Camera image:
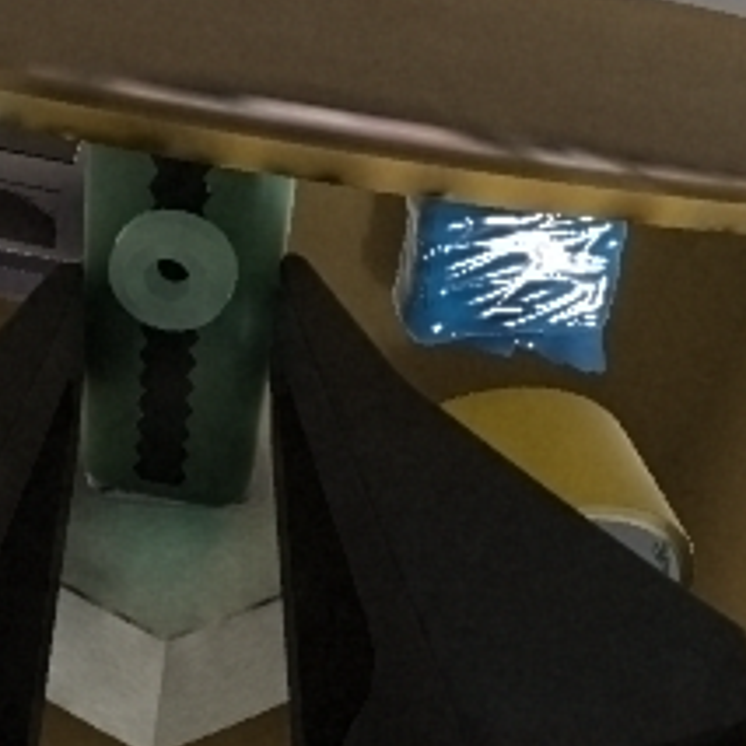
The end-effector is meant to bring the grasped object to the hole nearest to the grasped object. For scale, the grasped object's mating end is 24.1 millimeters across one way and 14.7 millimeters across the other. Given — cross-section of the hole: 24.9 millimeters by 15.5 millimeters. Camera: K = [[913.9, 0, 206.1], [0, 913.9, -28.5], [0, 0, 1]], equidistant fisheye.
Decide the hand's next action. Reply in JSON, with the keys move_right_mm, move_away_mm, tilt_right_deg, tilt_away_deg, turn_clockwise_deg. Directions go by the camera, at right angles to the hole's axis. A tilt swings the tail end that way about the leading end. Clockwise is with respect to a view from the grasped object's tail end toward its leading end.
{"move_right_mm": 0.4, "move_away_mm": 2.9, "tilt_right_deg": 1, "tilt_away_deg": -1, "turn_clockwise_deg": -11}
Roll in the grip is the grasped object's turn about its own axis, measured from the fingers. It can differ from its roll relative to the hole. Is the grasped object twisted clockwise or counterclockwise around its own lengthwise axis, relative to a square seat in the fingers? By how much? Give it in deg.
Clockwise, 11°
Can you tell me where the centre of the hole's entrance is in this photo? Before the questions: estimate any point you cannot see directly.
x=172, y=467
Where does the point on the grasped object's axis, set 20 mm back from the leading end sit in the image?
x=177, y=370
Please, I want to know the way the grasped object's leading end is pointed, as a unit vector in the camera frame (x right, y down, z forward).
[-0.08, 0.98, 0.18]
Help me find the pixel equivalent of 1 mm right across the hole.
6.8
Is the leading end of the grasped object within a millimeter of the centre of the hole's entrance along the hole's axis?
Yes
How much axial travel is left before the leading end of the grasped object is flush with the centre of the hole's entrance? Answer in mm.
0.3 mm
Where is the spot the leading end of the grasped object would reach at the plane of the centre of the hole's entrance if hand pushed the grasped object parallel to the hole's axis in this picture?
x=168, y=480
